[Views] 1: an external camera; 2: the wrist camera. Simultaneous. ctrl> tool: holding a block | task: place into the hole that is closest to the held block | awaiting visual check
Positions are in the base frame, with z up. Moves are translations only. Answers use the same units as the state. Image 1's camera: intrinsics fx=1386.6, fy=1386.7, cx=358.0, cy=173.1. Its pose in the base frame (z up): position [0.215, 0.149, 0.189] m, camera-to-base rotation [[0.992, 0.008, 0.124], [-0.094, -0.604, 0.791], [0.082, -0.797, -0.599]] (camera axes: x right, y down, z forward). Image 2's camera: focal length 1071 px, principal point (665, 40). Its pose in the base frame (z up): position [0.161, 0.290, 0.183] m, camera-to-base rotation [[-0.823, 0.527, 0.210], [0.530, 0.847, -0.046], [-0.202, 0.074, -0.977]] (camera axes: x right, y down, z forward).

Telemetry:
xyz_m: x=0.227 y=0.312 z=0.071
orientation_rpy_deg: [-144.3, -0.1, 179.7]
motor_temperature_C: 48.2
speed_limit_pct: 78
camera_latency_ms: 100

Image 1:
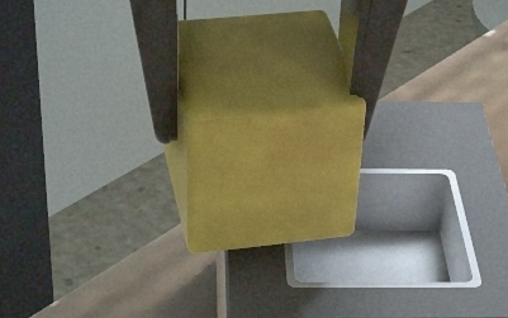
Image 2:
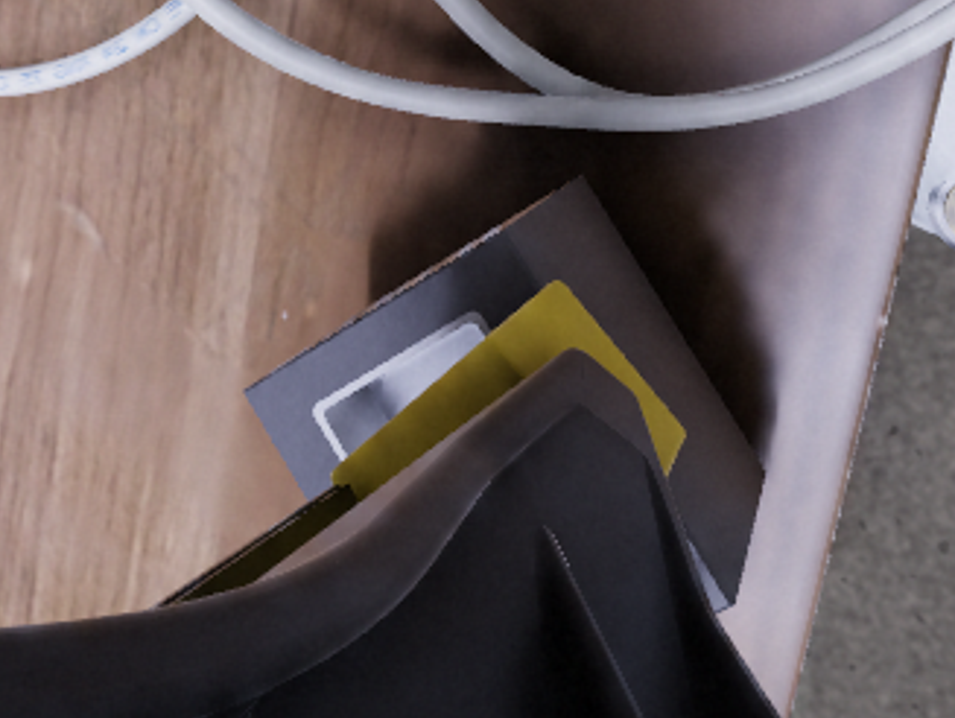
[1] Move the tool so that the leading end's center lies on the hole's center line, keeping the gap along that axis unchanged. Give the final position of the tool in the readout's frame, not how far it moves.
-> x=0.246 y=0.311 z=0.071

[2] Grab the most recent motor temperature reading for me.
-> 48.2 C

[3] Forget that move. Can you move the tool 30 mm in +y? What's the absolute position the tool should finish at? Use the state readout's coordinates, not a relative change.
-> x=0.227 y=0.342 z=0.071
